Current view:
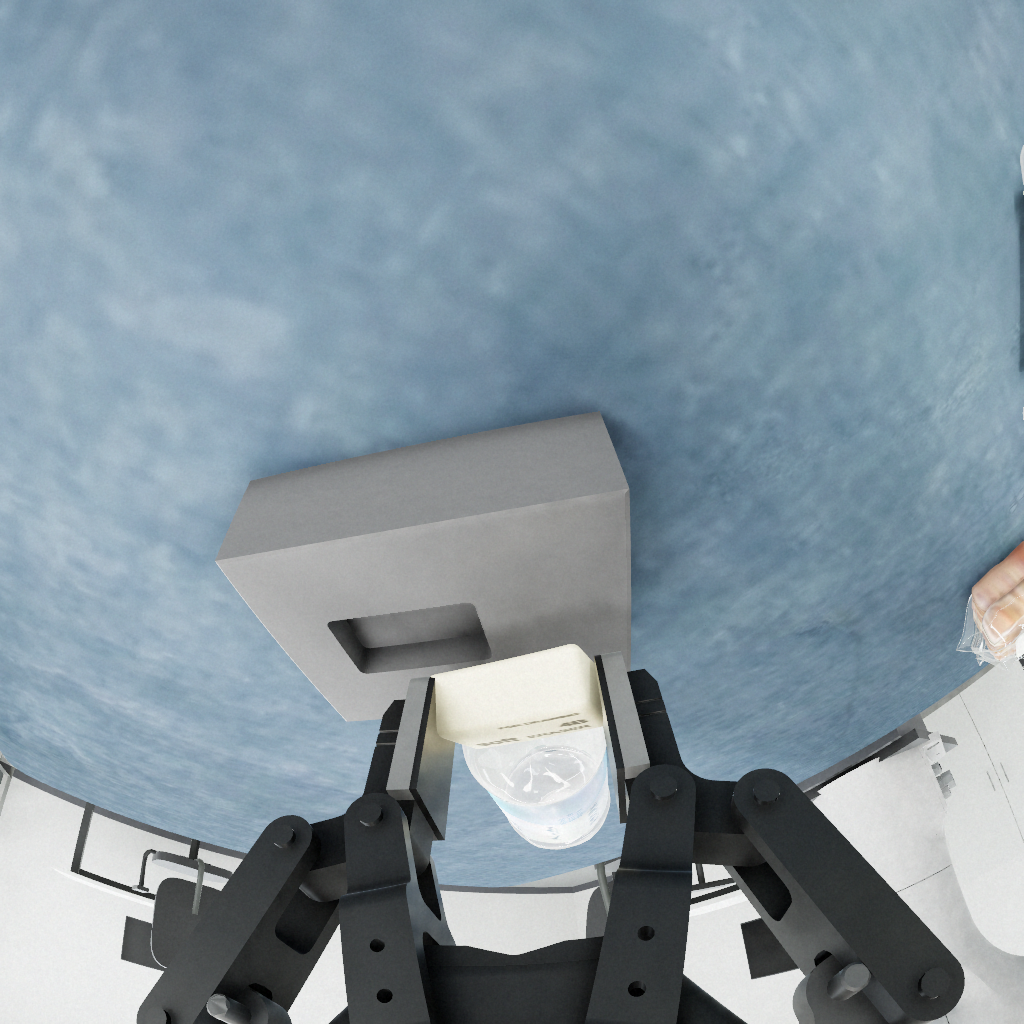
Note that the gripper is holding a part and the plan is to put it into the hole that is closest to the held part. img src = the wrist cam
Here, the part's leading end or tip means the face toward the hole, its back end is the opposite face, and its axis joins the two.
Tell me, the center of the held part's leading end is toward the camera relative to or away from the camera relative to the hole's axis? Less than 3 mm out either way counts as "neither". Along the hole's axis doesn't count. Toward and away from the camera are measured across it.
toward
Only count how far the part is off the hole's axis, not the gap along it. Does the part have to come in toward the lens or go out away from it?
out
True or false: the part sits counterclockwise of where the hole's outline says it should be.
True.
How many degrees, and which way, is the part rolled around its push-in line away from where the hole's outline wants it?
14.3° counterclockwise.
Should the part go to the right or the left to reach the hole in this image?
The left
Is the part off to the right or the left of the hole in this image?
The right
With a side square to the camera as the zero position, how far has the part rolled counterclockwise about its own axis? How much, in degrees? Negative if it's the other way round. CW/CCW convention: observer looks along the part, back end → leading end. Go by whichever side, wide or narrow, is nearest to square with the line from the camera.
20.7
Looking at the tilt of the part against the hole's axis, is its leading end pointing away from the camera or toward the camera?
toward
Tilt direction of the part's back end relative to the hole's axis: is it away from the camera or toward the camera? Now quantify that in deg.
away, 12.3°
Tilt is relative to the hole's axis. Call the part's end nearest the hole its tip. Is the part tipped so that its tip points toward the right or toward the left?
Its tip points toward the left.
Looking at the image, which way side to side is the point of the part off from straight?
Left
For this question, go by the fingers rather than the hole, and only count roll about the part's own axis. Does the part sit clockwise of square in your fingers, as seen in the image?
No
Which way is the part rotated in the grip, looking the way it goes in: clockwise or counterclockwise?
counterclockwise
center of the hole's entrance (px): (411, 642)
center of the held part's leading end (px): (517, 672)
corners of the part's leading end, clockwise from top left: (424, 674), (576, 639), (603, 669), (471, 697)
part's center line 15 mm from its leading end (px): (522, 728)
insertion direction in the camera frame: [-0.07, -0.66, 0.75]
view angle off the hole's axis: 55.5°
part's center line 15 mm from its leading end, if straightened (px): (521, 724)
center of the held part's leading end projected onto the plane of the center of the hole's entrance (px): (513, 630)
